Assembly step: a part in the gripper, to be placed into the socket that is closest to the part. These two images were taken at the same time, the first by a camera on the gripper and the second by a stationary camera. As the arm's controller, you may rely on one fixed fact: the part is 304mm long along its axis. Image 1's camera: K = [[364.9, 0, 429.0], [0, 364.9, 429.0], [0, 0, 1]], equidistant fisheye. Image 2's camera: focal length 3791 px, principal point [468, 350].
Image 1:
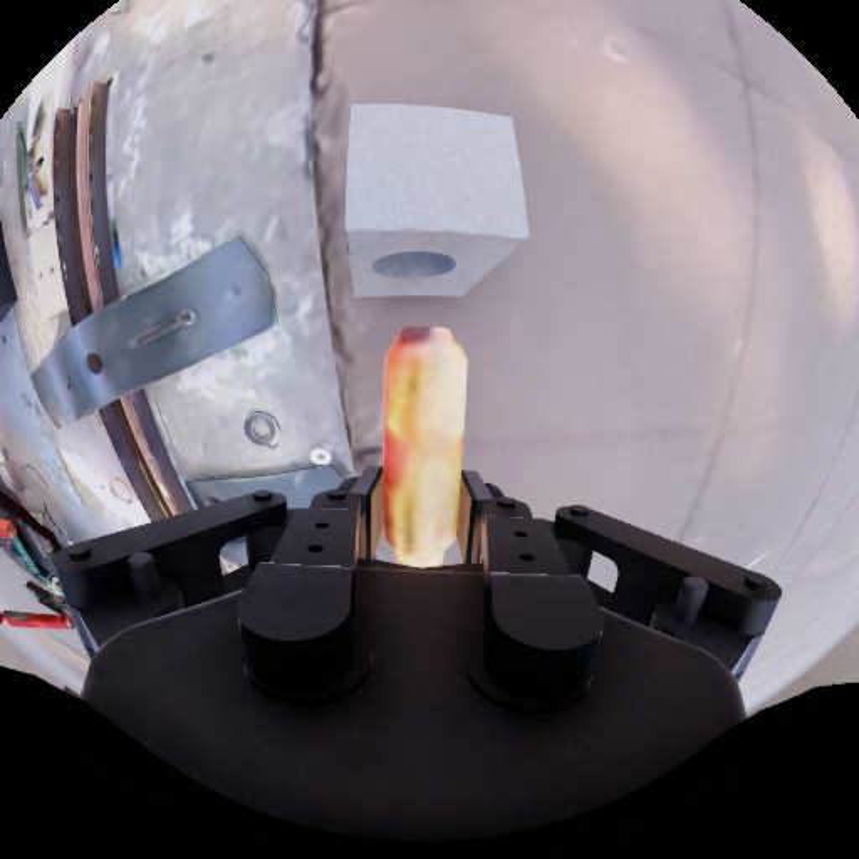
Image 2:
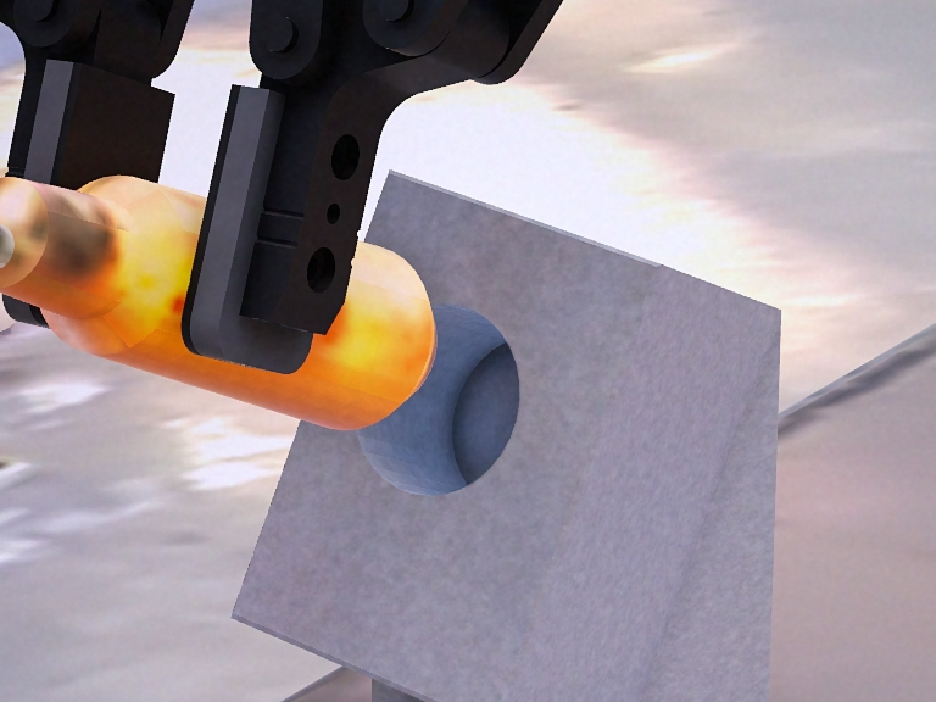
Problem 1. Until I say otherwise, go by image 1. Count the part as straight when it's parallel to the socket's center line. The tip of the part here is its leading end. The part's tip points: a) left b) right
b
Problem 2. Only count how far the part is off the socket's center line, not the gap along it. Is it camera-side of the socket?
Yes.
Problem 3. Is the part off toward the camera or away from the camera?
toward the camera
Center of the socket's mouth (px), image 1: [414, 266]
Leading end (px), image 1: [427, 330]
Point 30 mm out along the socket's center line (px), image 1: [416, 347]
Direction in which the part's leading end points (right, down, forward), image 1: [0.04, -0.99, -0.12]
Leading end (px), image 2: [388, 346]
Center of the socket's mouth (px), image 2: [435, 399]
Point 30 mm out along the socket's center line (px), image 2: [344, 374]
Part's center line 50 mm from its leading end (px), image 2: [199, 294]
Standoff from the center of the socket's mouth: 25.0 mm
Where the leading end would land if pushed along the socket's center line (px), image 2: [463, 368]
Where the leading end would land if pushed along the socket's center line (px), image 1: [424, 260]
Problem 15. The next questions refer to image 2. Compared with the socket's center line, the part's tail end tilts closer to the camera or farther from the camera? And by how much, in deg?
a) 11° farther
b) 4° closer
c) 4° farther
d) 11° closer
c
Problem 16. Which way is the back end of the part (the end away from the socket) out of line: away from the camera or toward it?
Away from the camera
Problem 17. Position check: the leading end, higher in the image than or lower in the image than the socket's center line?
Higher
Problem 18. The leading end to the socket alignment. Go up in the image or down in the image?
Down
